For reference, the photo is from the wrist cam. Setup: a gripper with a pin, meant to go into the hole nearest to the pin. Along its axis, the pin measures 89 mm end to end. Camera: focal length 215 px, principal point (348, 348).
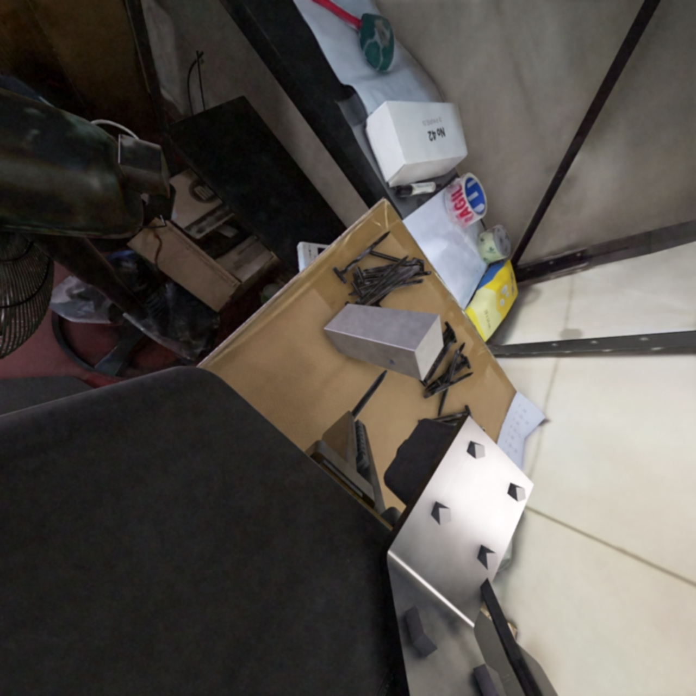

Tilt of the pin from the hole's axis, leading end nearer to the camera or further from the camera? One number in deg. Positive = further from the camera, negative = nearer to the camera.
1
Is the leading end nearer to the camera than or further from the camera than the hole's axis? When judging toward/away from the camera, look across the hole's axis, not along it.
Further
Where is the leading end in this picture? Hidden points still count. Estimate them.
(386, 370)
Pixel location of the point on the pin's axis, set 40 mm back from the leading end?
(355, 412)
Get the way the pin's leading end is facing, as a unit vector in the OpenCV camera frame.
[0.61, -0.67, 0.43]
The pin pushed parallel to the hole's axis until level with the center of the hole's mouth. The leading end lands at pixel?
(390, 364)
